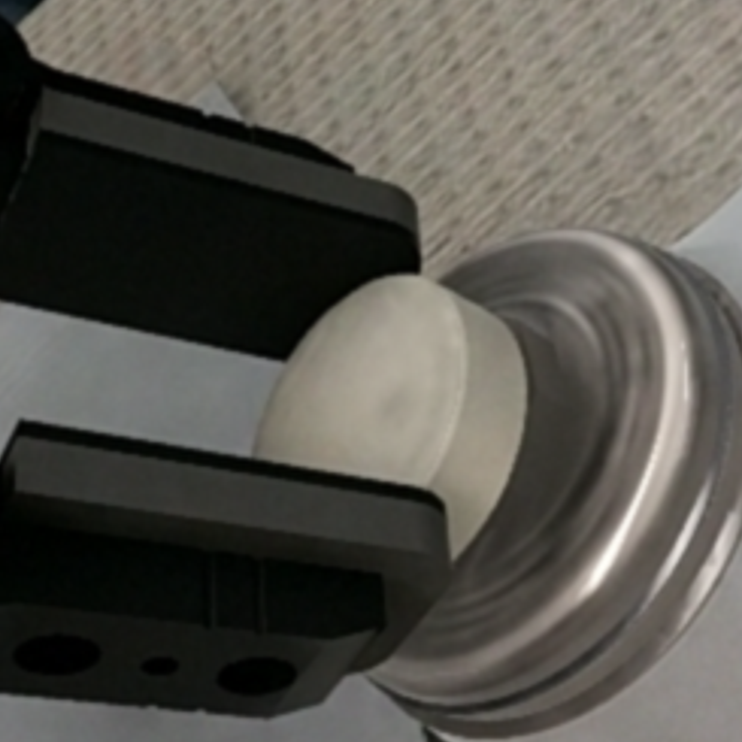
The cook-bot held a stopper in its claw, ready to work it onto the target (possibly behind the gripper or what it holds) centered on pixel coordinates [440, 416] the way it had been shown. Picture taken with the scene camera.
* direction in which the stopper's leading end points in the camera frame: [0.63, 0.38, 0.68]
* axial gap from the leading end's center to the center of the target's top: 4.2 mm
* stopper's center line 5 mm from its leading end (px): x=374, y=430

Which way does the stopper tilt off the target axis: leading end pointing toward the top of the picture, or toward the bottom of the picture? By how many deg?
up, 4°

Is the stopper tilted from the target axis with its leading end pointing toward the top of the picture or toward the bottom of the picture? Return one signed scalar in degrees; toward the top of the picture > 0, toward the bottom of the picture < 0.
4

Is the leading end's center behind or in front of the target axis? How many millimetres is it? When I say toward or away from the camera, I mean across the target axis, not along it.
in front, 4.3 mm
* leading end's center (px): x=413, y=449
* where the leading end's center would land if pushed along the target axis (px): x=442, y=465
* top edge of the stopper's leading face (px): x=487, y=311
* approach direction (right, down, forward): [0.56, 0.43, 0.71]
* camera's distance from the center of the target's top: 18.5 cm
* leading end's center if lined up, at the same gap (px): x=412, y=398
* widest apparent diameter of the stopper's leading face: 314 px
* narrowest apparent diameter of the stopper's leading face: 183 px
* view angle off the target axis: 51°

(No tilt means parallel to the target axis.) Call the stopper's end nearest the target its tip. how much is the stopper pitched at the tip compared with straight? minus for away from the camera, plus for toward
+3°

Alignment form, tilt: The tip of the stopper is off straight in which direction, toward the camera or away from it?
The tip is off straight by 3° toward the camera.
